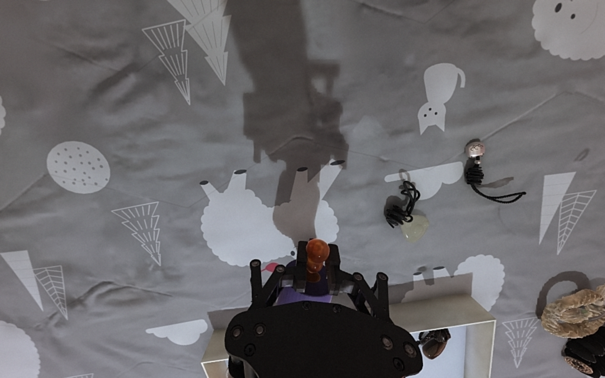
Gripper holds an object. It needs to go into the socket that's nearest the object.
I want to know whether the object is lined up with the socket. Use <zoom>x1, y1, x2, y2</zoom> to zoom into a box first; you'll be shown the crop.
<zoom>260, 200, 360, 300</zoom>
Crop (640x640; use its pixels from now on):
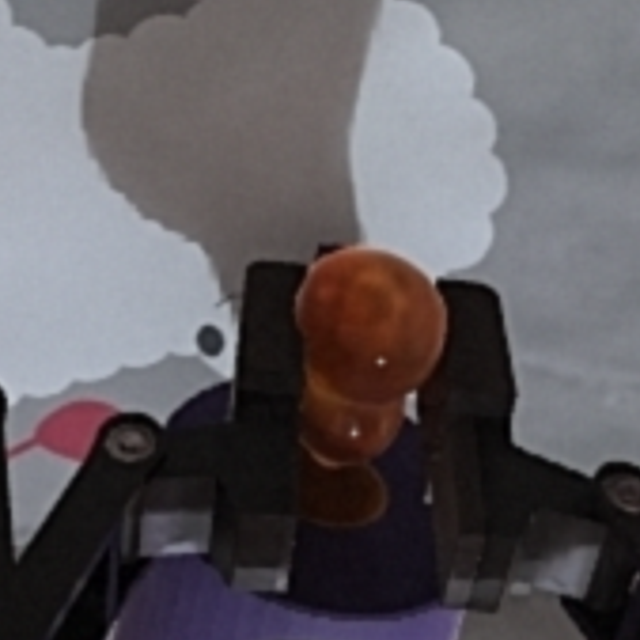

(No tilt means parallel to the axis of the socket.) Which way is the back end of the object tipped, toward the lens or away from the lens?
Toward the lens

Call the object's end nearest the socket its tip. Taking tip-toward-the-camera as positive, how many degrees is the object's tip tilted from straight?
-20 degrees

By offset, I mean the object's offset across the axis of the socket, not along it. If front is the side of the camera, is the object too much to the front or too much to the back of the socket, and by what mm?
Too much to the back, 2.5 mm.

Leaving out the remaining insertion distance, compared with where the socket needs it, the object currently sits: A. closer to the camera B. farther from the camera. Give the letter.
B
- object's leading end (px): (329, 456)
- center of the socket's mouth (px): (320, 479)
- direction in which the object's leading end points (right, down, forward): [-0.14, 0.82, 0.55]
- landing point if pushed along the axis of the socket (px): (326, 468)
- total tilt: 20°
